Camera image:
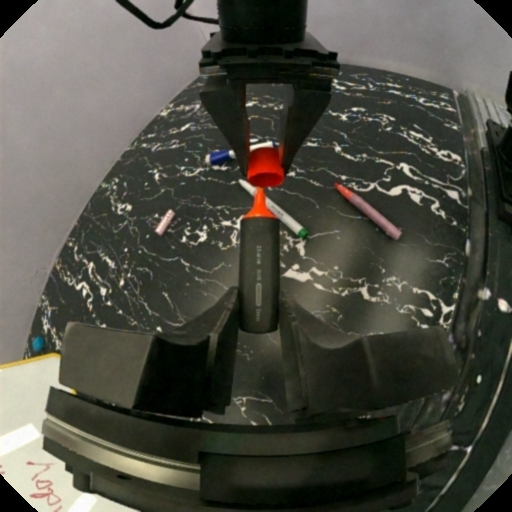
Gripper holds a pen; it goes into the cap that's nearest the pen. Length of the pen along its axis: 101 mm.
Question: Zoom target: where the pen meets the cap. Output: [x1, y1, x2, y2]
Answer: [220, 130, 320, 230]
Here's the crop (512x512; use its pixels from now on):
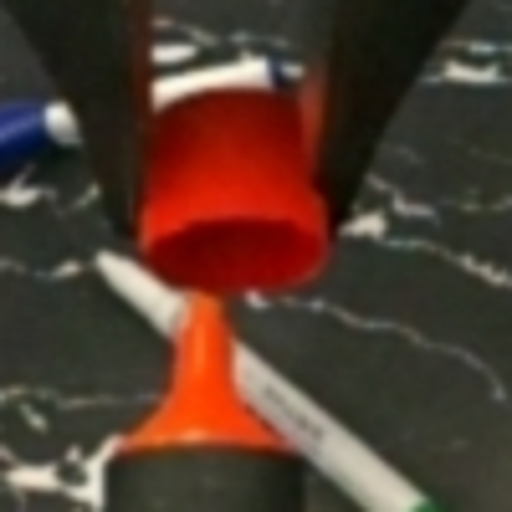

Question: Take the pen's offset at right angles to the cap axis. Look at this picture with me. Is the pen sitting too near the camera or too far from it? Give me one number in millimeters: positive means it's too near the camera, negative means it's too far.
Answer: -1.8 mm

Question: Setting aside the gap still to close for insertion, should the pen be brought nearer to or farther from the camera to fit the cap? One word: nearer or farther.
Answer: nearer

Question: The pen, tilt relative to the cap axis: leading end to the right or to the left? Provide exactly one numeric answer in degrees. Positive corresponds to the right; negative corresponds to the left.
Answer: +1

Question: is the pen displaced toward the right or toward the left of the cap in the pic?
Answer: toward the left

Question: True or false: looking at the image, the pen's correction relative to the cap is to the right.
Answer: True

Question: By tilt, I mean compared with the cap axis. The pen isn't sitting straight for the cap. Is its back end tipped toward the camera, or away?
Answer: Away

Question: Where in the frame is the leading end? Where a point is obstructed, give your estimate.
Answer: (205, 295)

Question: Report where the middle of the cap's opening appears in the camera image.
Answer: (234, 256)

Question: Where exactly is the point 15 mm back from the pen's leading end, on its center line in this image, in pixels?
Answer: (205, 386)

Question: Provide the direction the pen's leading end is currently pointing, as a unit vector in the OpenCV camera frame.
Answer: [0.02, -0.96, 0.26]

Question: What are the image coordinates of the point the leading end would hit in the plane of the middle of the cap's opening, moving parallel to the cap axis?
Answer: (205, 265)
